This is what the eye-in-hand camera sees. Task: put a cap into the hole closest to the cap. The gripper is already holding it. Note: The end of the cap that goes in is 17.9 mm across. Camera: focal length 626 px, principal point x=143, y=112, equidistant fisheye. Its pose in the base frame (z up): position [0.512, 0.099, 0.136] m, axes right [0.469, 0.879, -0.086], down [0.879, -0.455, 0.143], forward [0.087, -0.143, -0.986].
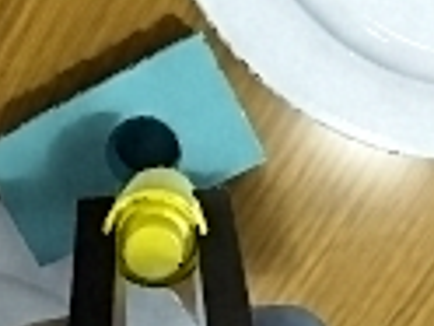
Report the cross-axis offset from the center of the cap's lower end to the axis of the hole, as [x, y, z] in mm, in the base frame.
[-6.6, -3.3, 0.0]

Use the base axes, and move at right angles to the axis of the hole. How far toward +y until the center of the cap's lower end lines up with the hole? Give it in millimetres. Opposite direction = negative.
-3.3

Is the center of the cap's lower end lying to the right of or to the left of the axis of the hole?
Right

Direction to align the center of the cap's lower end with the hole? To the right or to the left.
Left

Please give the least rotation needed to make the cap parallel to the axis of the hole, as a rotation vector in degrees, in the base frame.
[0, -1, 0]

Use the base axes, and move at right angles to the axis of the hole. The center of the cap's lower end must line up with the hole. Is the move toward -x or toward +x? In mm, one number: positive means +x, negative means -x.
-6.6

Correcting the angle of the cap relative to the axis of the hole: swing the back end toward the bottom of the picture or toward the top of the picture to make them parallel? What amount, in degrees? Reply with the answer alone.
1° up

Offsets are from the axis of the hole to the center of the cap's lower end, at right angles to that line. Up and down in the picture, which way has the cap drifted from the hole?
Down

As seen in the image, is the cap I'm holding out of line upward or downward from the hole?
downward

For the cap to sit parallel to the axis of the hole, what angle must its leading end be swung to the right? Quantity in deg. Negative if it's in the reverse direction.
+1

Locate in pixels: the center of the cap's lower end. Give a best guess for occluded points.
x=160, y=203

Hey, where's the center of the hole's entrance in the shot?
x=143, y=153

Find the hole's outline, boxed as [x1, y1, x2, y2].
[105, 116, 180, 189]

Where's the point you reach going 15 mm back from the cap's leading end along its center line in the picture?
x=156, y=228

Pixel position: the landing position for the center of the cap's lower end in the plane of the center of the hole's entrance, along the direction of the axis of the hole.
x=167, y=170

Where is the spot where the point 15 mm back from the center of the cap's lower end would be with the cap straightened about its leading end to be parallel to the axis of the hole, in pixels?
x=155, y=226
